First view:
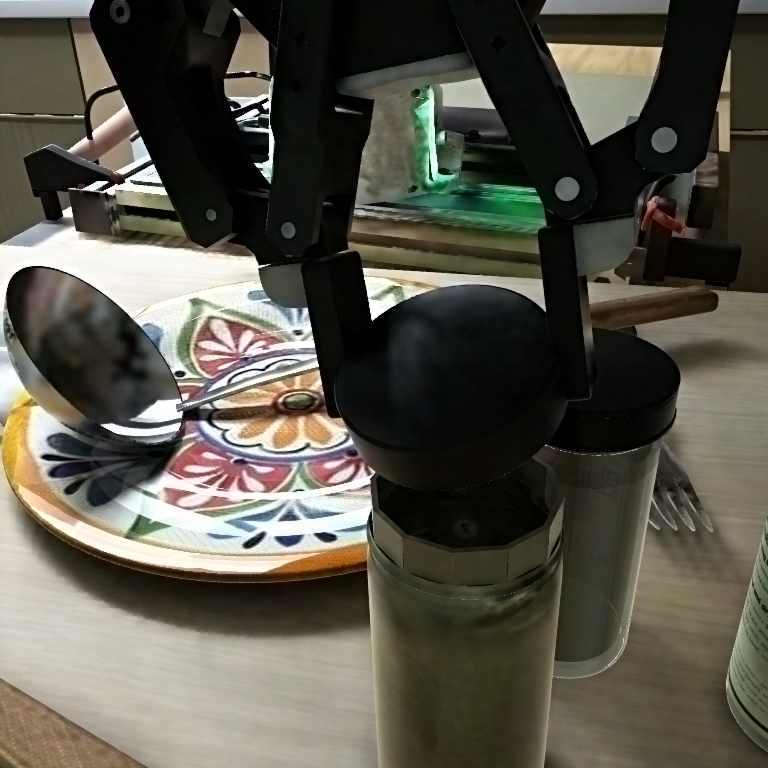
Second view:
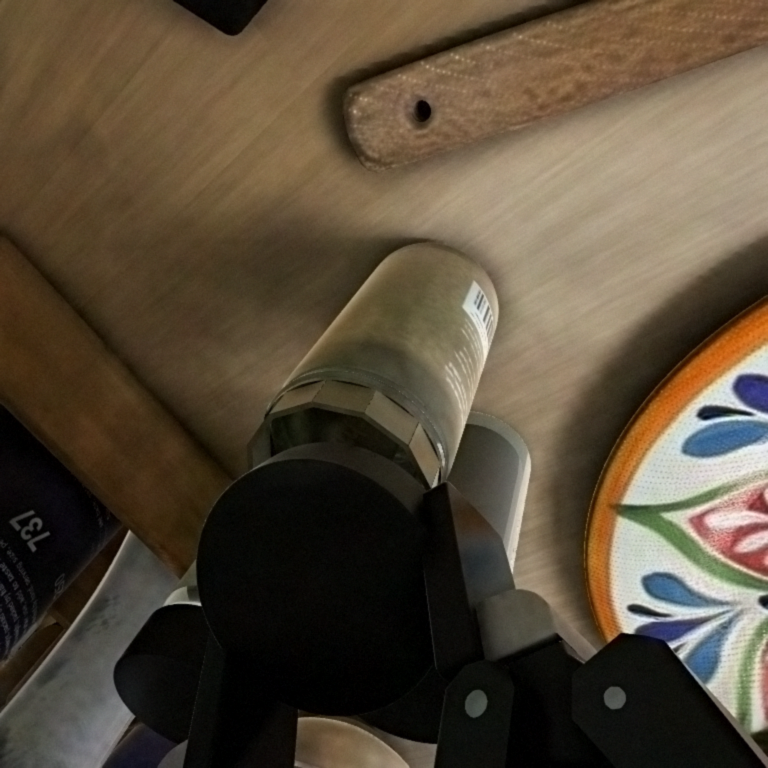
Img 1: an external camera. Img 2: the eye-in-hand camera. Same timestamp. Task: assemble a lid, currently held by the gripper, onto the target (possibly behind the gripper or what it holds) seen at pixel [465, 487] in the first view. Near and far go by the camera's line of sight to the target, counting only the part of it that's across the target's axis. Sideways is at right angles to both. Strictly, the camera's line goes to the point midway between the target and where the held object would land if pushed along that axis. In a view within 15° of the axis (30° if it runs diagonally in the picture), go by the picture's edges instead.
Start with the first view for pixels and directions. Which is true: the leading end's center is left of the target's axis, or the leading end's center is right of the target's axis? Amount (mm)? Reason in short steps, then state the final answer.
Leading end at [456, 400], target at [465, 487]
Gap along the axis ≈ 19.1 mm
Pushed straight on, it lands at [455, 467]
Its miss has a component of 9.8 px left
Scale that way ≈ 4.26 px/mm
Offset = 9.8 / 4.26 = 2.3 mm
Final answer: 2.3 mm left
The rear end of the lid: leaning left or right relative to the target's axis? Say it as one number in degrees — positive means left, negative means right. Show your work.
Leading end at [456, 400]
10 mm back along its center line: [446, 370]
If it were straight, that would be at [457, 361]
The difference has a component of 11.1 px left
At about 4.54 px/mm, that's 11.1 / 4.54 = 2.4 mm
Its rear end leans asin(2.4 / 10) = 14° that way, so its leading end points right
Final answer: 14
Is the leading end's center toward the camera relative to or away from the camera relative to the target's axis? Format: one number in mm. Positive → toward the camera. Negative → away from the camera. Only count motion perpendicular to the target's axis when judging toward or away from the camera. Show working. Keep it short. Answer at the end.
The first view: leading end at [456, 400], target at [465, 487]
The second view: leading end at [337, 563], target at [335, 486]
Let g be the gap along the axis, d the offset away from the first view's camera, and s the offset to the right in the first view
s ≈ -2.3 mm
In the first view it looks 19.7 mm out along the axis: 0.79 g + 0.61 d = 19.7
In the second view it looks 7.9 mm across the axis (right is positive): 0.95 d - 0.32 s = 7.9
Solving: g = 19.1 mm, d = 7.5 mm
Final answer: -7.5
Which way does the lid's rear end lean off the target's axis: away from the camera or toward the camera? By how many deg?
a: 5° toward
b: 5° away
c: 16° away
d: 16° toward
d
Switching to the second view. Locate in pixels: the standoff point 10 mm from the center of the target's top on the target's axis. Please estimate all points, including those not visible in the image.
[319, 515]
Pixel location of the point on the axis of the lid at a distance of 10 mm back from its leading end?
[318, 584]
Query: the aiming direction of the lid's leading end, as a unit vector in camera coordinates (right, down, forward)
[0.29, -0.15, 0.95]
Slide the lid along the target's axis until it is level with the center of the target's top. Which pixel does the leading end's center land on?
[365, 503]
